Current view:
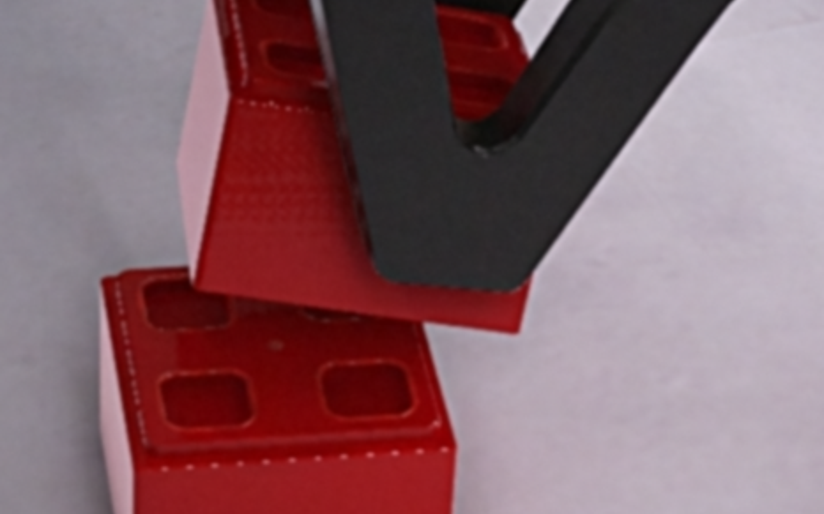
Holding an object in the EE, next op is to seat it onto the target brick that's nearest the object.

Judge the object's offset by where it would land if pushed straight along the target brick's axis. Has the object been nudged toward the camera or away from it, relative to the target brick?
Away from it
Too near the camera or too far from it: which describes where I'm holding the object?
Too far from it.
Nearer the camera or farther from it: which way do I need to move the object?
Nearer the camera.
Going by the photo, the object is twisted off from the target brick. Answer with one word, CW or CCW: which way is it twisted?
CW
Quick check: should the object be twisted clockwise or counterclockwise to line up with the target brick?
counterclockwise
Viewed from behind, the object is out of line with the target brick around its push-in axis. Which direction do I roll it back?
Counterclockwise
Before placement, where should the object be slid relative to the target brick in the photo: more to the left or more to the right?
It should be slid more to the left.
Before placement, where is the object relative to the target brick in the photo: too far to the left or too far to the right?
It's too far to the right.
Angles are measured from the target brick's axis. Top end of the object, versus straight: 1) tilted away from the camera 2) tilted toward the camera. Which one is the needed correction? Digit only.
2
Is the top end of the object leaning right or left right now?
Right
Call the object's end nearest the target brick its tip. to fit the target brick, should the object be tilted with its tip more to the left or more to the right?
right
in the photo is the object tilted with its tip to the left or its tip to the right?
left
